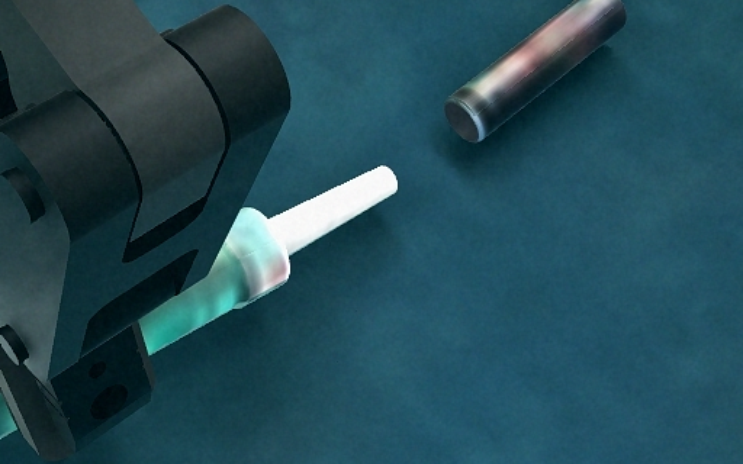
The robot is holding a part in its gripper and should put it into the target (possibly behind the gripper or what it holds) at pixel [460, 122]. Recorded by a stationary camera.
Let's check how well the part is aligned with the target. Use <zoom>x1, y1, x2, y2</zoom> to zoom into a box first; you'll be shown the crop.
<zoom>220, 10, 540, 330</zoom>
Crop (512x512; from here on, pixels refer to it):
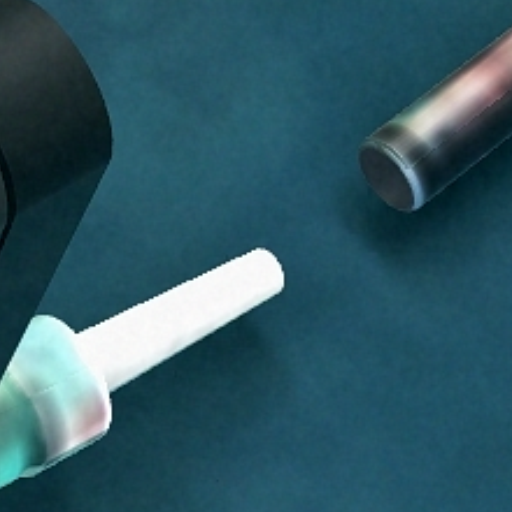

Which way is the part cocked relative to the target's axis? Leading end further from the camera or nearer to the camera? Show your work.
If it were straight, the part would be seen about 68° from end-on
It's seen about 57° from end-on
Its rear end leans 68 - 57 = 11° nearer to the camera, so its leading end points further from the camera
Answer: Further

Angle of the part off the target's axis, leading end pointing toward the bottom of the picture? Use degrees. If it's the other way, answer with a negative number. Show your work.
Leading end at (268, 270)
30 mm back along its center line: (74, 373)
If it were straight, that would be at (80, 416)
The difference has a component of 37.0 px toward the top of the picture
At about 8.59 px/mm, that's 37.0 / 8.59 = 4.3 mm
Its rear end leans asin(4.3 / 30) = 8° that way, so its leading end points toward the bottom of the picture
Answer: +8
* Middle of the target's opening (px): (385, 178)
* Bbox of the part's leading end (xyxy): [251, 248, 284, 293]
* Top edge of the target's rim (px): (362, 149)
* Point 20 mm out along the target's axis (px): (269, 269)
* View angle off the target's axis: 64°
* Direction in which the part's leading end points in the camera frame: [0.75, -0.42, 0.52]
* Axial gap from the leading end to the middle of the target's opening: 20.4 mm
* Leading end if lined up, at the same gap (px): (267, 270)
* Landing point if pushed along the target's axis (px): (386, 178)
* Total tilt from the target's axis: 14°
